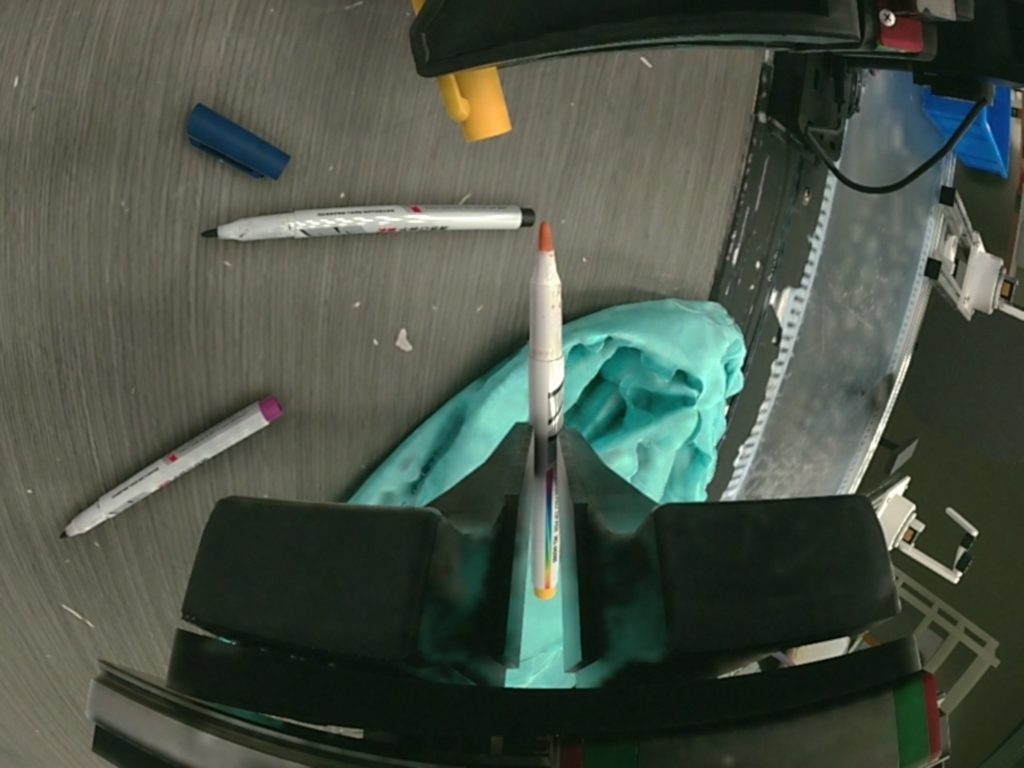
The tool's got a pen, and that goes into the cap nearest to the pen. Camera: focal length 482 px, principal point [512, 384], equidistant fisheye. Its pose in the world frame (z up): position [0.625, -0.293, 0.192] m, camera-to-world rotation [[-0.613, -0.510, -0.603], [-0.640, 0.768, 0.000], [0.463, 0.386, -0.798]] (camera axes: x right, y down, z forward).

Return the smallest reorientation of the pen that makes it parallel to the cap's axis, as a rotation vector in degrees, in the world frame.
[-1, -1, 15]

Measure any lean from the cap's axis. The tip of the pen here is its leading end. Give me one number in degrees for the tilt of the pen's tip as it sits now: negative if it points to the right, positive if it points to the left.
-12°

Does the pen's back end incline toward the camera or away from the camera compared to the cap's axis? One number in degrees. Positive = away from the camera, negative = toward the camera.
-8

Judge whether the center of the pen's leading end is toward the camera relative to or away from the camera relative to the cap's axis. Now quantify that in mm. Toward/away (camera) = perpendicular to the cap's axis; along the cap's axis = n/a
Hard to tell from this view: somewhere between 3.0 mm toward and 10.0 mm away. I'd look again from closer, or from another side.

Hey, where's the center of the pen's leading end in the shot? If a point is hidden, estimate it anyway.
[544, 221]

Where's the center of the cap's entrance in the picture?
[488, 135]

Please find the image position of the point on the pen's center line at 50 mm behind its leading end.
[546, 398]

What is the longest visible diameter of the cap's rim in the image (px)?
40 px

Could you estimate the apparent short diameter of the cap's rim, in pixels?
3 px

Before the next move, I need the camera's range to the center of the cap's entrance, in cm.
11.5 cm

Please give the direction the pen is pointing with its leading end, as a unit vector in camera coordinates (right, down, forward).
[-0.03, -0.89, -0.45]

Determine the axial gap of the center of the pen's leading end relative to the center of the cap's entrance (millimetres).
24.6 mm

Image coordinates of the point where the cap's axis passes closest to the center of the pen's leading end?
[515, 231]

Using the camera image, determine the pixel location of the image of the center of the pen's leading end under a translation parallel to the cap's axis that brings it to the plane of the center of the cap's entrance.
[520, 126]
